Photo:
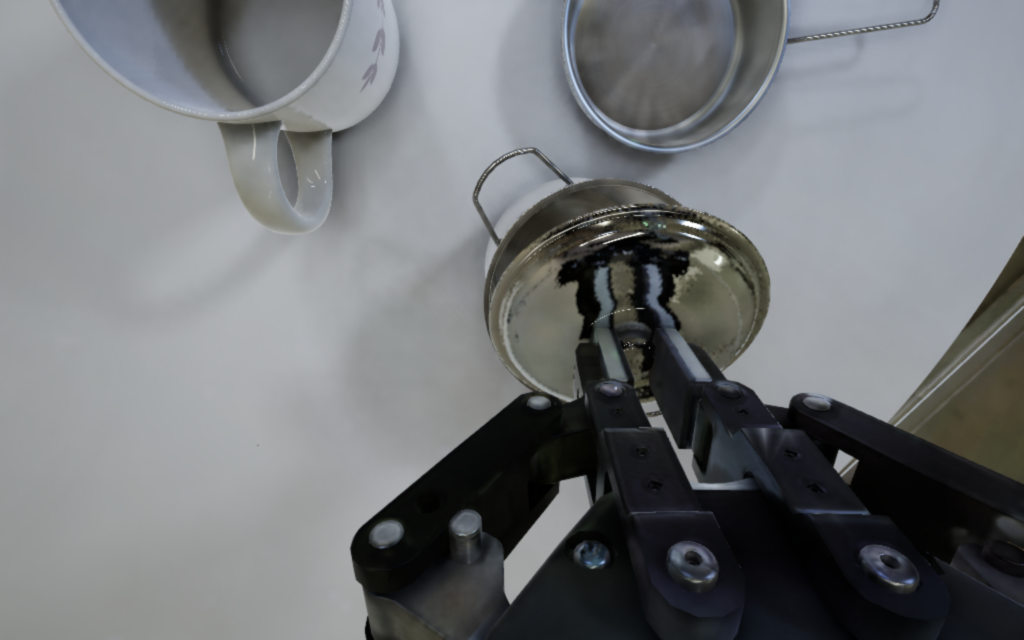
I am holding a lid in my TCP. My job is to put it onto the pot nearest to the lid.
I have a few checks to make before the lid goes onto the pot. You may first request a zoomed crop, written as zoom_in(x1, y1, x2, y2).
zoom_in(450, 90, 900, 540)
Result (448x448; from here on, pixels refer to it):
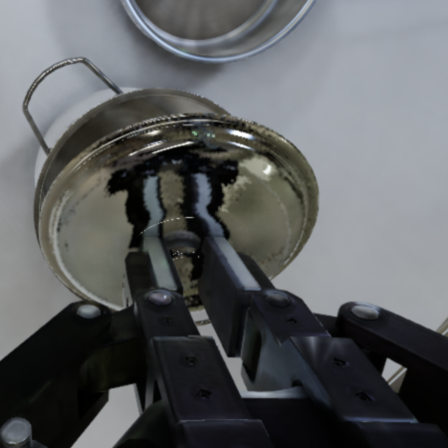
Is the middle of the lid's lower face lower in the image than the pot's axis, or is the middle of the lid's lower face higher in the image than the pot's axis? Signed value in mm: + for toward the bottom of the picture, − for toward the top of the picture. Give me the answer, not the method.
0.2
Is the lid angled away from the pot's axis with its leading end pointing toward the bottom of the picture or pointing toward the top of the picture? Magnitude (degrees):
up, 26°
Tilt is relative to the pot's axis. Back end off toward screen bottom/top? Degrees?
Toward screen bottom, 26°
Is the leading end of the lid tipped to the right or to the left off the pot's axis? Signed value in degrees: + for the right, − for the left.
5
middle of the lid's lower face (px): (174, 232)
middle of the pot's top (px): (151, 210)
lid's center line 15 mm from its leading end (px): (180, 264)
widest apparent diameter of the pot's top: 240 px
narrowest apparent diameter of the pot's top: 219 px
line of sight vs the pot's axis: 22°
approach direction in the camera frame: [-0.09, -0.32, 0.95]
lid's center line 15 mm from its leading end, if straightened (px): (187, 247)
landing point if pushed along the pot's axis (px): (154, 211)
